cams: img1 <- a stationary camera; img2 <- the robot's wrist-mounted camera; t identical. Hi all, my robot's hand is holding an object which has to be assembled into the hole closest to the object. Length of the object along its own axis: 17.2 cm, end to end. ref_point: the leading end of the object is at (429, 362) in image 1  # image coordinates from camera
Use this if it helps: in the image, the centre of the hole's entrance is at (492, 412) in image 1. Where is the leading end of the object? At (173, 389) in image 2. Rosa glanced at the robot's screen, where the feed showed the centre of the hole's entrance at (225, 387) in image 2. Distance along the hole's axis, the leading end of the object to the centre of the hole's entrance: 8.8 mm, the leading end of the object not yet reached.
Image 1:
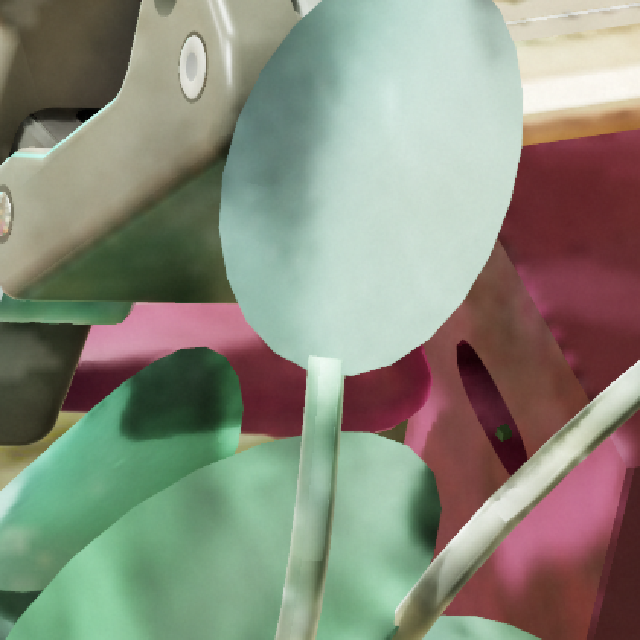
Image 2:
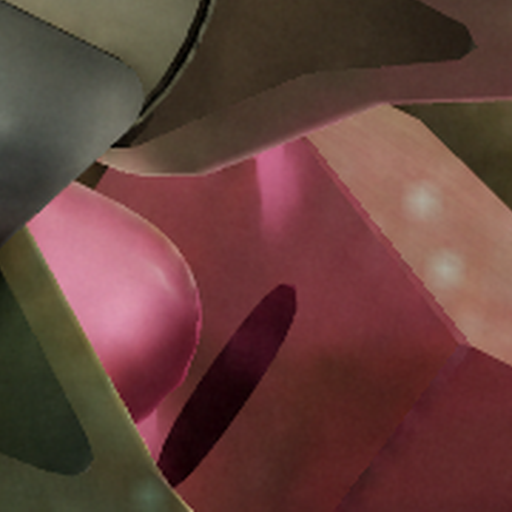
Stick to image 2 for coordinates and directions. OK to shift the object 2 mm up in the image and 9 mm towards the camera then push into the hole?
Not yet. That move goes the wrong way. Tilt the object's tail end 4° down in the image and 6° away from the camera, pivoting on its leading end. Move the object 2 mm up in the image and 9 mm away from the camera. Then slide it straight in.
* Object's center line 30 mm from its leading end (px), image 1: (182, 371)
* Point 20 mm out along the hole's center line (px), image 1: (335, 439)
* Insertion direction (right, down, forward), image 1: [0.93, -0.16, 0.33]
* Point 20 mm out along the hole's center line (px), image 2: (34, 295)
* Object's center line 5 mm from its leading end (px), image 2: (126, 362)
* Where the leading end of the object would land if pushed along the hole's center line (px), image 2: (261, 432)
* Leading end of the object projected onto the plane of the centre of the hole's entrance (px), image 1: (497, 351)
